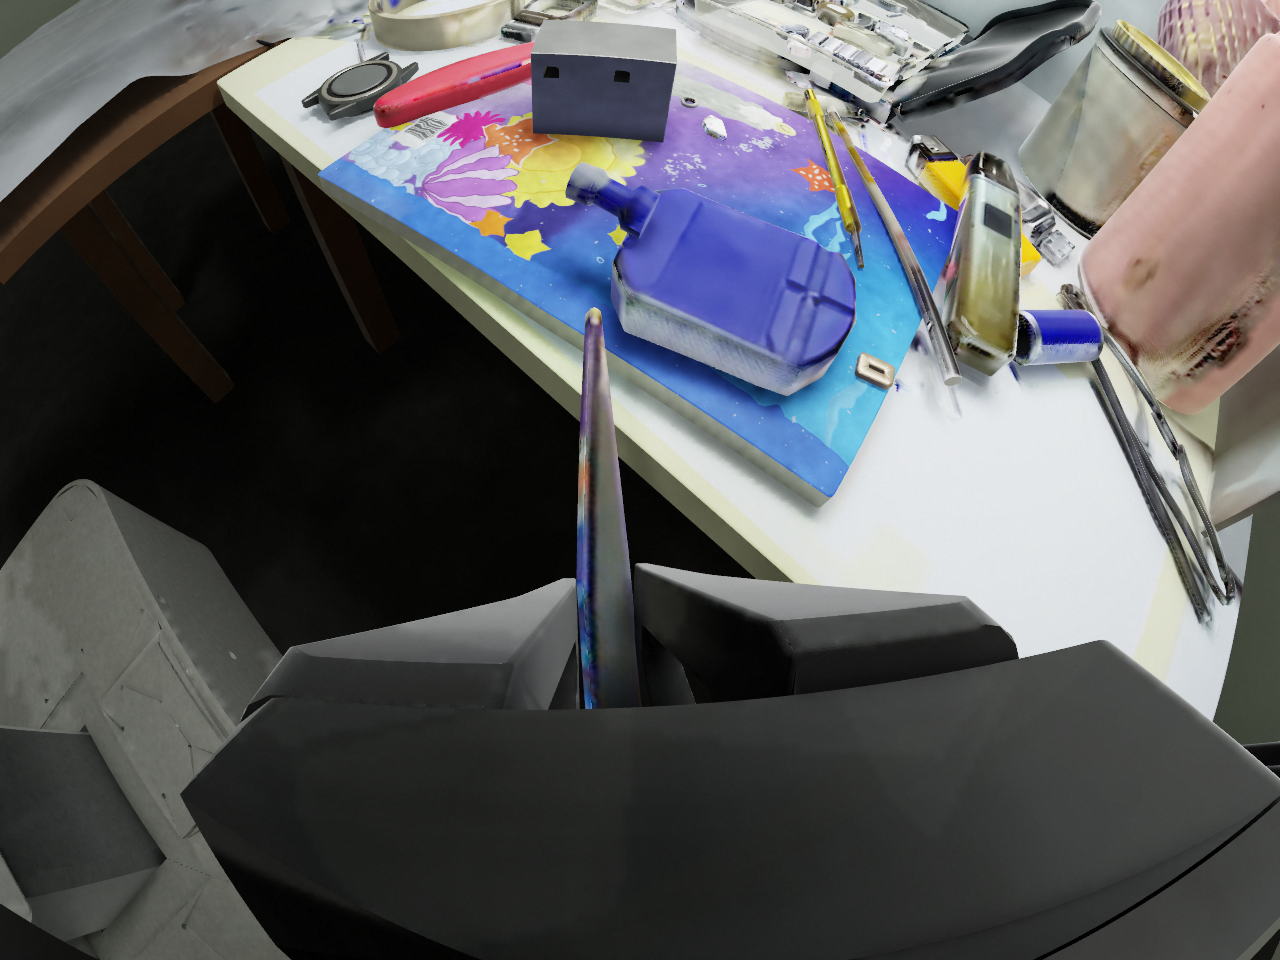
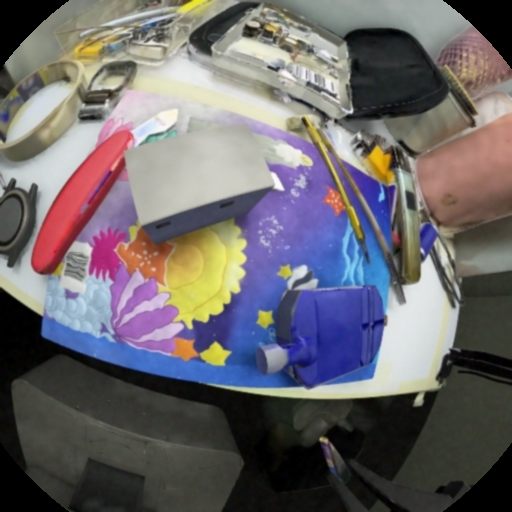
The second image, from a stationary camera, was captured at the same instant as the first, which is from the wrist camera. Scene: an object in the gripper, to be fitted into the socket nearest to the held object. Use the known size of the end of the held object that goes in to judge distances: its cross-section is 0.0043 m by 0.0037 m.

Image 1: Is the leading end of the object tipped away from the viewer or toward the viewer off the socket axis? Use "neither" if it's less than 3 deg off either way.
toward
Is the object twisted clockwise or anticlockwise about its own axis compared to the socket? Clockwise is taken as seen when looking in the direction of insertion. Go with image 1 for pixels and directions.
clockwise
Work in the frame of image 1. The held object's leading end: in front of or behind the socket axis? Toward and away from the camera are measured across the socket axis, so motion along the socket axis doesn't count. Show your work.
Image 1: leading end at (593,309), socket at (621,76)
Image 2: leading end at (323,438), socket at (226,204)
Let g be the gap along the axis, d the offset away from image 1's camera, and s the offset to the right in image 1
s ≈ -0.7 mm
In image 1 it looks 48.7 mm out along the axis: 0.49 g + 0.87 d = 48.7
In image 2 it looks 105.6 mm out along the axis: 0.97 g + 0.25 d + 0.08 s = 105.6
Solving: g = 110.5 mm, d = -6.3 mm
Answer: in front
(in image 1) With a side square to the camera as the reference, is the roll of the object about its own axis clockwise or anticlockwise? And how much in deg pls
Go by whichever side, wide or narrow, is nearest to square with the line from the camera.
clockwise, 22 deg
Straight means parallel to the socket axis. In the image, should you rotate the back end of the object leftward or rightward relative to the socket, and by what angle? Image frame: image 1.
Leftward, 7°
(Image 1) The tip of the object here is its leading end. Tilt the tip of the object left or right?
Right
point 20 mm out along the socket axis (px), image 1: (618,105)
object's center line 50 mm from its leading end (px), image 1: (606,549)
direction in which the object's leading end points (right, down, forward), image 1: [-0.06, -0.99, 0.13]
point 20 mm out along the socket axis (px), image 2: (246,255)
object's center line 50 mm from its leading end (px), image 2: (336,462)
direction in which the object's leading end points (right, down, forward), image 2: [-0.38, -0.88, -0.27]
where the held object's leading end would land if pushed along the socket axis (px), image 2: (229,198)
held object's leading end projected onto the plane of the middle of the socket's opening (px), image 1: (622,59)
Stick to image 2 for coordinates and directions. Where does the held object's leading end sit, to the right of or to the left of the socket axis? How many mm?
right, 1.6 mm
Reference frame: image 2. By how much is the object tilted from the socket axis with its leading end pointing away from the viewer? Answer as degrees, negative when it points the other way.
-15
